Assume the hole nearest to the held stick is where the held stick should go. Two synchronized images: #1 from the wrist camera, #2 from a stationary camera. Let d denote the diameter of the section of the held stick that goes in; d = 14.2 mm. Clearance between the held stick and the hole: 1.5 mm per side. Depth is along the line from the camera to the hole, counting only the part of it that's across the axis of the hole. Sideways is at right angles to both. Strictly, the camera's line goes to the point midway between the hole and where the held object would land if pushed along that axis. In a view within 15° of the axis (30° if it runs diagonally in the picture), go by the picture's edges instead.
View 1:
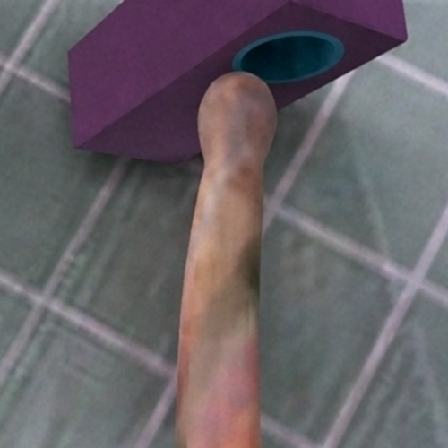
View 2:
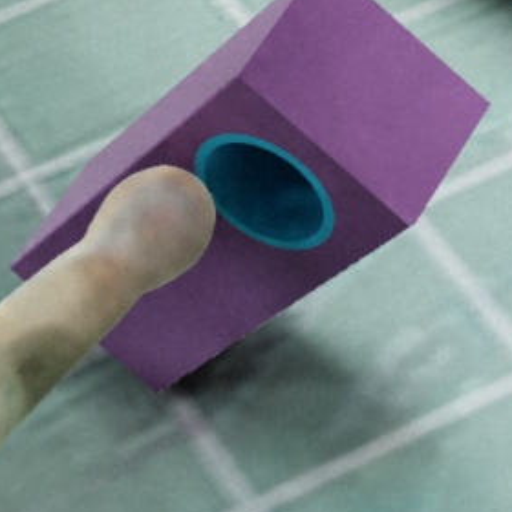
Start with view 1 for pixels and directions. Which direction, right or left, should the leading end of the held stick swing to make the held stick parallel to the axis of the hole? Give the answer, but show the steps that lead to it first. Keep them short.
Leading end at [239, 75]
50 mm back along its center line: [233, 349]
If it were straight, that would be at [267, 348]
The difference has a component of 33.0 px left
At about 5.89 px/mm, that's 33.0 / 5.89 = 5.6 mm
Its tail end leans asin(5.6 / 50) = 6° that way, so its leading end points right
Answer: Left
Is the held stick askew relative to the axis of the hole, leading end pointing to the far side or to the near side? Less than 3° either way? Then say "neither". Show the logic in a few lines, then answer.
If it were straight, the held stick would be seen about 65° from end-on
It's seen about 63° from end-on
Its tail end leans 65 - 63 = 2° to the near side, so its leading end points to the far side
Answer: neither
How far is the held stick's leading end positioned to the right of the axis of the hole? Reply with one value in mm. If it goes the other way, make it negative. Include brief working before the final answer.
Leading end at [239, 75], hole at [287, 59]
Gap along the axis ≈ 2.1 mm
Pushed straight in, it lands at [237, 64]
Its miss has a component of 50.3 px left
Scale that way ≈ 5.54 px/mm
Offset = 50.3 / 5.54 = 9.1 mm
Answer: -9.1
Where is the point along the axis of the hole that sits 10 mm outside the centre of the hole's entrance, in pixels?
[293, 110]
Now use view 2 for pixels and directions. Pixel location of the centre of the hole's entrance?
[263, 192]
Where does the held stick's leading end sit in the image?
[194, 185]
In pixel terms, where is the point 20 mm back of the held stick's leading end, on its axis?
[102, 282]
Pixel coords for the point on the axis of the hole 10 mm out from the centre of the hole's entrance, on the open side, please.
[227, 245]
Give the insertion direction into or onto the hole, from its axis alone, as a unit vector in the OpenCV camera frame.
[0.49, -0.67, 0.56]
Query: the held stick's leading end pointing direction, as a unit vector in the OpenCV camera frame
[0.59, -0.61, 0.52]
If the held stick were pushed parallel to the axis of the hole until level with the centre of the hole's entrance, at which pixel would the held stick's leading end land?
[201, 174]
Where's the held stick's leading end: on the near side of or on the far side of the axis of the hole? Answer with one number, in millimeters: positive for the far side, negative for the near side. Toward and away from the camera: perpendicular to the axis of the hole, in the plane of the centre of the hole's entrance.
+4.5
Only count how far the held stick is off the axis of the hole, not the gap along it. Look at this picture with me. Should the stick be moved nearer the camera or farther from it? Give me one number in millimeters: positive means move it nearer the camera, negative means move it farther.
+4.5 mm
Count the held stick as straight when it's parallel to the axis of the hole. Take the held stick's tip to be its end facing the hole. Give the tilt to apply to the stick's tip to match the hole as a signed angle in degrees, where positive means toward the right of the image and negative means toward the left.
-7°
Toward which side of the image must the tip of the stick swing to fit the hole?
Left
